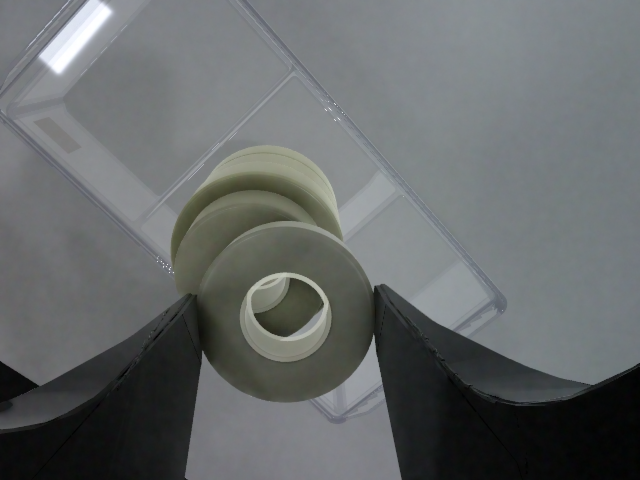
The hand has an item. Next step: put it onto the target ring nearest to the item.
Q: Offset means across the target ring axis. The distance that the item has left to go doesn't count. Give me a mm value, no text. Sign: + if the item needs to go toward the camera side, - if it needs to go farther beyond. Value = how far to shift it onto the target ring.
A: 1
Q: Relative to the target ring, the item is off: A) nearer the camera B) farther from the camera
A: B
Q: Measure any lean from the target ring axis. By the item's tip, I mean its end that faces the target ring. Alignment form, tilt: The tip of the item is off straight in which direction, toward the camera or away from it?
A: The tip is off straight by 12° away from the camera.
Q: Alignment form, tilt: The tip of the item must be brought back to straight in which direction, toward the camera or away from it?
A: The tip must be brought back 12° toward the camera.
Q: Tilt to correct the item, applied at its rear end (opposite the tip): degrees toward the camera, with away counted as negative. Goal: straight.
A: -12°
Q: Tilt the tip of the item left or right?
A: Left
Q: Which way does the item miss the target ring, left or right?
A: right
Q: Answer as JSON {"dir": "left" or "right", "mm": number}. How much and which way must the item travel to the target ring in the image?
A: {"dir": "left", "mm": 12}
